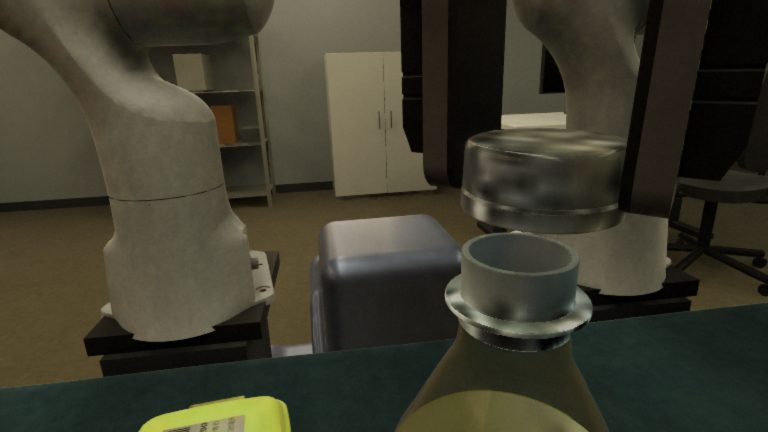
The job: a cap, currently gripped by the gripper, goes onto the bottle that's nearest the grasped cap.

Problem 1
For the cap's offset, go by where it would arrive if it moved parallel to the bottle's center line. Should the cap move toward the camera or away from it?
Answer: away

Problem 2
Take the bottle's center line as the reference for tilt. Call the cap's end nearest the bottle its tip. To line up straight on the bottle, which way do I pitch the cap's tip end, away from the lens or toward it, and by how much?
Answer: Toward the lens, 2.0°
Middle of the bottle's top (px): (518, 250)
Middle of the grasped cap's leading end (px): (538, 206)
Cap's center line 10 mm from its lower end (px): (543, 152)
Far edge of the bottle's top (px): (520, 232)
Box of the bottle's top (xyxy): [461, 231, 579, 274]
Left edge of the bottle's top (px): (461, 245)
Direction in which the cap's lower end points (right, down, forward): [0.03, 0.94, 0.33]
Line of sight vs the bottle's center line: 68.8°
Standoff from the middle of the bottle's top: 14.0 mm
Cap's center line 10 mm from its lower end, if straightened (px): (542, 151)
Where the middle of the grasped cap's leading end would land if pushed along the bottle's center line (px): (533, 276)
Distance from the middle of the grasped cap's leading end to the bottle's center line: 13.6 mm
